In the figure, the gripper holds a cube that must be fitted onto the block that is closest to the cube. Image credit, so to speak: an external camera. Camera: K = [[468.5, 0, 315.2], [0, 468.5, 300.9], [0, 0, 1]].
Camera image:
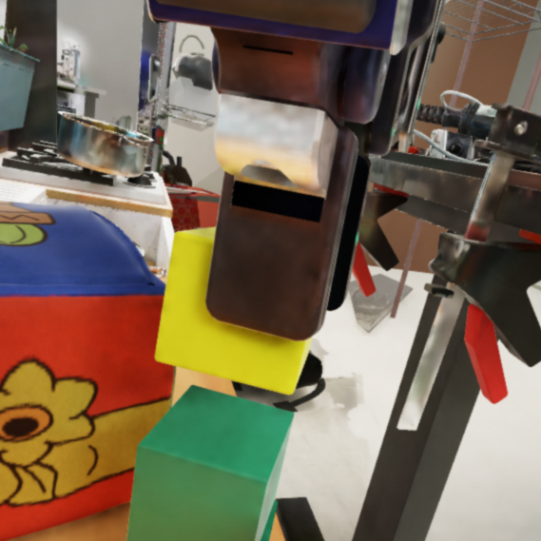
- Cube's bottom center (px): (240, 357)
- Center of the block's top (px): (224, 425)
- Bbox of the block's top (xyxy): [135, 382, 295, 482]
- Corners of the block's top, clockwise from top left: (191, 382), (295, 411), (267, 482), (135, 443)
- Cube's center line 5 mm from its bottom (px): (244, 336)
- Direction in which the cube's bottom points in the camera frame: [-0.23, 0.95, 0.21]
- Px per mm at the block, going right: 4.2
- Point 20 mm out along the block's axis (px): (238, 350)
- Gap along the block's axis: 0.018 m
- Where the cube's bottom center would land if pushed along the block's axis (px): (227, 424)
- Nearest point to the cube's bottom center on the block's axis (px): (237, 357)
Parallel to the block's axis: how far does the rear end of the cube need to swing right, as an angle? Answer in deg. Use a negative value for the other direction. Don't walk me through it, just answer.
-1
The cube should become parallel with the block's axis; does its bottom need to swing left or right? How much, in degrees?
Right, 1°
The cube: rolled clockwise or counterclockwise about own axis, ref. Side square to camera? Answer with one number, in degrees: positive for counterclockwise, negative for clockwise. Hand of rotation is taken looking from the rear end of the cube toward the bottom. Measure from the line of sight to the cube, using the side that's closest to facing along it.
-11
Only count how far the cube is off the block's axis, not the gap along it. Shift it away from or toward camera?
Toward
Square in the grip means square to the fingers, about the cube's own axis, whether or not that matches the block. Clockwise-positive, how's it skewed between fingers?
-6°
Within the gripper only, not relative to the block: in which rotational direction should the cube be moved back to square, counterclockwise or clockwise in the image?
Clockwise
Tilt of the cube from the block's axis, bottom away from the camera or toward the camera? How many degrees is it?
Toward, 5°
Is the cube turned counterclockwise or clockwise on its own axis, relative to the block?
Counterclockwise
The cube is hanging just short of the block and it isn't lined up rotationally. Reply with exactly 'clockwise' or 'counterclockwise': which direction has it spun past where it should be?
counterclockwise
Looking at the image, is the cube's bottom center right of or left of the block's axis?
Right
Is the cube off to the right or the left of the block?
It's off to the right.
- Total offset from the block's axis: 0.001 m
